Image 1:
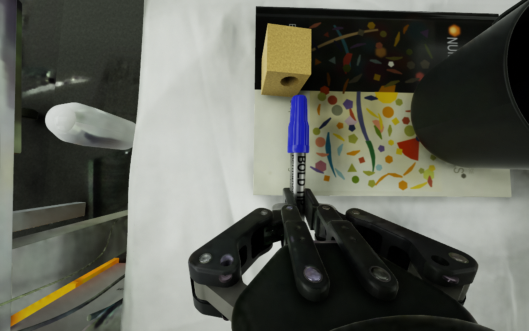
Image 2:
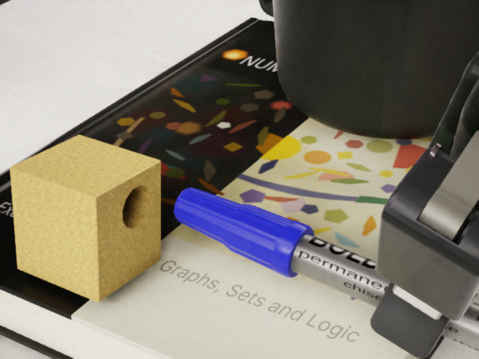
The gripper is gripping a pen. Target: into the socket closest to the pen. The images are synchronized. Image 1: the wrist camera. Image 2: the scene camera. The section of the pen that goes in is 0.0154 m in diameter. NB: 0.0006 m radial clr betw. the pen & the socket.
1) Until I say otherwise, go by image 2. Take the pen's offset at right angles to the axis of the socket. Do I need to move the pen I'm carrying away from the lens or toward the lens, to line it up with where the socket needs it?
I need to move it toward the lens.
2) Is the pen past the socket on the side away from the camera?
Yes
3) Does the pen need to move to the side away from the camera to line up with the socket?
No
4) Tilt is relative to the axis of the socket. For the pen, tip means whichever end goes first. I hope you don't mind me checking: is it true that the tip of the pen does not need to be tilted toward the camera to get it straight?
Yes
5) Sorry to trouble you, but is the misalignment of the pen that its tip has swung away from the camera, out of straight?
No
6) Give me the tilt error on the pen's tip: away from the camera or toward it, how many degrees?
Toward the camera, 4°
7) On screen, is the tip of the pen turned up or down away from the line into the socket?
up
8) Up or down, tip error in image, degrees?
Up 4°
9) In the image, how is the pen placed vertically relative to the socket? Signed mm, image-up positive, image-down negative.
+6.9 mm
